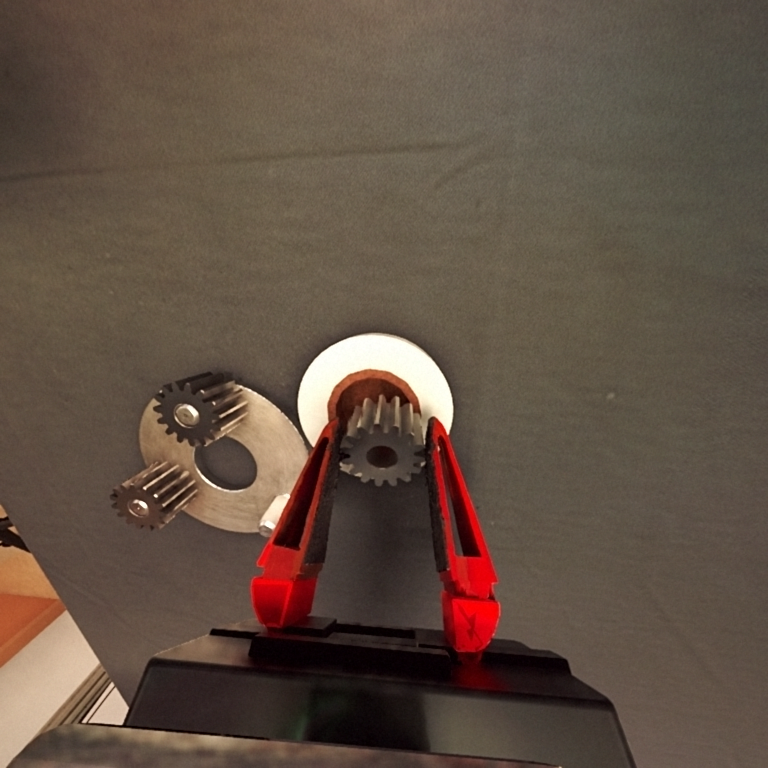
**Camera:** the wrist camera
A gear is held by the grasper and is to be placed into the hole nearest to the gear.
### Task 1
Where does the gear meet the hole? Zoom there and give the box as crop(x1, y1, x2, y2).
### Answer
crop(310, 350, 470, 510)
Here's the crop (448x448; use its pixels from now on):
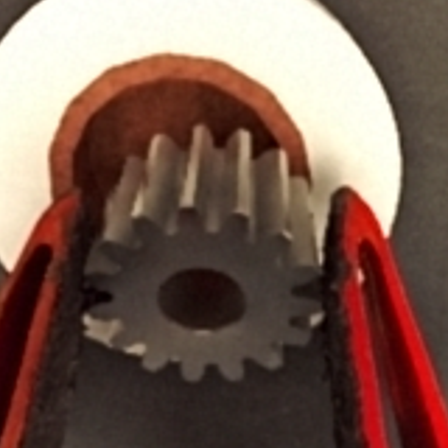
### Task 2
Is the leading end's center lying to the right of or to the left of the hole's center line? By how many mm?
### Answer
right, 8.4 mm
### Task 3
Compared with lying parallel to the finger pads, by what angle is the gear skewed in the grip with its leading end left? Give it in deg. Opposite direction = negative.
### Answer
0.0
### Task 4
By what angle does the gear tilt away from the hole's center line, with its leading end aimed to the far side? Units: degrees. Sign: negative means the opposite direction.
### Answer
-10.5
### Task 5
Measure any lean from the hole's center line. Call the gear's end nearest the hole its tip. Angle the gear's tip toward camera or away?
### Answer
away
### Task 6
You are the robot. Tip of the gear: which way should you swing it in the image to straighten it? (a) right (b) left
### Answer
a
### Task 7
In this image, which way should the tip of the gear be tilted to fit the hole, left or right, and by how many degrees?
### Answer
Right, 2.9 degrees
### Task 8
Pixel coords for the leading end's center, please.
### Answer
(210, 211)
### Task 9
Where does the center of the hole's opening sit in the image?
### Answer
(177, 181)
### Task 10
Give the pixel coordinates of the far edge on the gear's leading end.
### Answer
(191, 284)
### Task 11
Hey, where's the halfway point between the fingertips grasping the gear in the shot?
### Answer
(207, 223)
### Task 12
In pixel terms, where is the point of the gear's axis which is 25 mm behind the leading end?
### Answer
(201, 301)
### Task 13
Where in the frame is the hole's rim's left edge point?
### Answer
(72, 157)
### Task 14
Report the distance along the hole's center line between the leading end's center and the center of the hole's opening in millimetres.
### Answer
9.1 mm
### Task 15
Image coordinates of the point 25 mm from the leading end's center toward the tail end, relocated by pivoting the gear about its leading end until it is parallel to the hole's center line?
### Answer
(199, 278)
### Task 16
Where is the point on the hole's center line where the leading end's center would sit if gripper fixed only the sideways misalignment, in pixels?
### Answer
(172, 199)
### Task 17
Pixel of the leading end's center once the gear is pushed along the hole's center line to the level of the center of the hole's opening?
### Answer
(213, 192)
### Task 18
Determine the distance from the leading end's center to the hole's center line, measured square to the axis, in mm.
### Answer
8.4 mm
